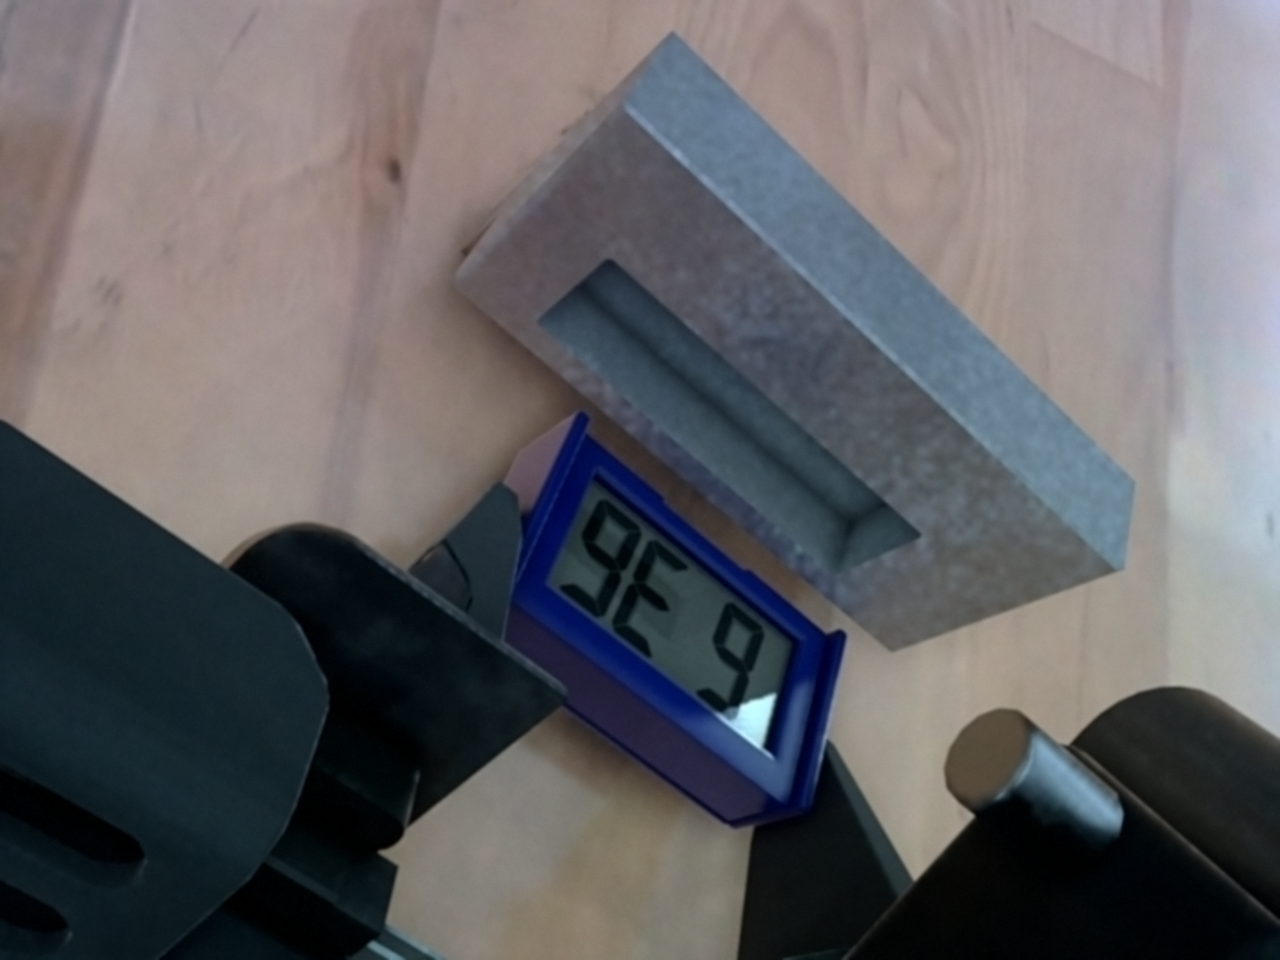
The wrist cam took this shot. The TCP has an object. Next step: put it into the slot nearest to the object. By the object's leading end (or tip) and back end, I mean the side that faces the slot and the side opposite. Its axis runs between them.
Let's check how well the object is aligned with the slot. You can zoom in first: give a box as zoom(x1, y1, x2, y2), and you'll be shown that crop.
zoom(430, 140, 1130, 840)
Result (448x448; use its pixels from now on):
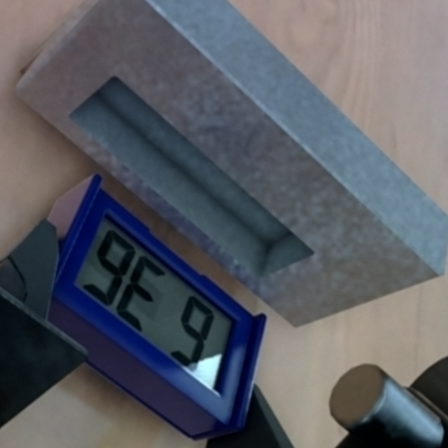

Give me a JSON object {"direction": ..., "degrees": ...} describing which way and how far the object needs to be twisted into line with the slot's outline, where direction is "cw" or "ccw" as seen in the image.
{"direction": "ccw", "degrees": 3}

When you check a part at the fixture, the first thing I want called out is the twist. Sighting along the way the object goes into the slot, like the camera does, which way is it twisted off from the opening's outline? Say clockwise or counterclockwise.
clockwise

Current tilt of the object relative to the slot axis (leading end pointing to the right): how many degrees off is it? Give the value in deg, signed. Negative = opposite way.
-3

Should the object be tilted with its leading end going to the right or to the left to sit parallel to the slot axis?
right

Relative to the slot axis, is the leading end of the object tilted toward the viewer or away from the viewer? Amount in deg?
away, 2°

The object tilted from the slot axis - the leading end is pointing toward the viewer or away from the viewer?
away

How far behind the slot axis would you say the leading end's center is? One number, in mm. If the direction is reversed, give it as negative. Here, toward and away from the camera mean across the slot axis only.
26
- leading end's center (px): (165, 258)
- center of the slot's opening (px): (193, 185)
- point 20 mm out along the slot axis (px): (165, 248)
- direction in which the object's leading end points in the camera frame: [0.28, -0.71, 0.65]
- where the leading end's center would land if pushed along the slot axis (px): (169, 249)
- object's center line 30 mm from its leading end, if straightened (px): (124, 353)
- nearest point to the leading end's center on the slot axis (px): (188, 195)
